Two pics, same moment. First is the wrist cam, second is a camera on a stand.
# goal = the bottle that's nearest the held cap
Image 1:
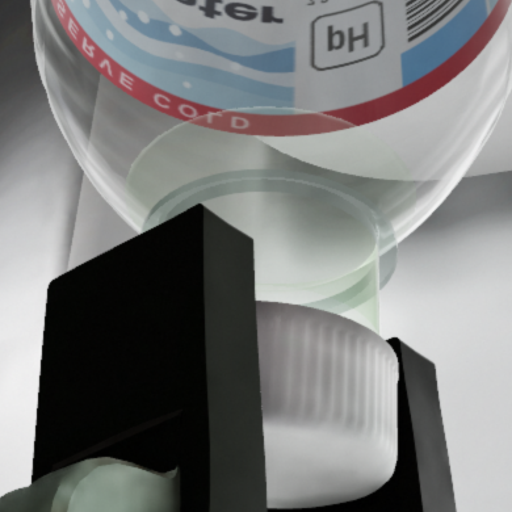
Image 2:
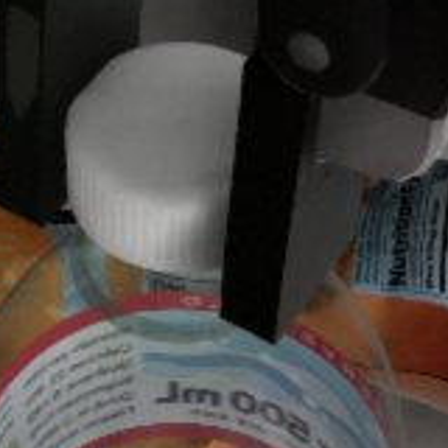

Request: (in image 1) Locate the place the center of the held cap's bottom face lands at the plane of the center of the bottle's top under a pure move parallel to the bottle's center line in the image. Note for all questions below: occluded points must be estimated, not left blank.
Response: (266, 262)
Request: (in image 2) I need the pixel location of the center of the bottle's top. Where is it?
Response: (179, 248)
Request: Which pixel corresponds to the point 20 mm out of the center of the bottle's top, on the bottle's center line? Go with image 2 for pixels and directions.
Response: (178, 133)
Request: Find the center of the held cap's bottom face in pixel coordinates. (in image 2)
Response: (179, 180)
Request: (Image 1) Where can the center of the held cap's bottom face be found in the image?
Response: (262, 363)
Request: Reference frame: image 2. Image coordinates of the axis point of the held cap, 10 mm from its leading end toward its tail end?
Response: (180, 125)
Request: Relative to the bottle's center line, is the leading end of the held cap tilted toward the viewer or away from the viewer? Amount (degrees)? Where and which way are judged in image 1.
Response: 4.2° toward
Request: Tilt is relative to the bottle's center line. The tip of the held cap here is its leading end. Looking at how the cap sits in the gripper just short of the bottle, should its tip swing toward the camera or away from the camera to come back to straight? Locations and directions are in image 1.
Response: Its tip should swing 4.2° away from the camera.
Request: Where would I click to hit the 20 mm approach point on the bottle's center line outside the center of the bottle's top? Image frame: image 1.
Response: (259, 428)
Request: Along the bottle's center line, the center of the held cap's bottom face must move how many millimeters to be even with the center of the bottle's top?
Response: 12.5 mm
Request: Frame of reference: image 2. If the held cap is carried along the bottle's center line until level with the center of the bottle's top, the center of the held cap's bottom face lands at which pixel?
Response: (180, 250)
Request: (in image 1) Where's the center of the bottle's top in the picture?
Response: (266, 259)
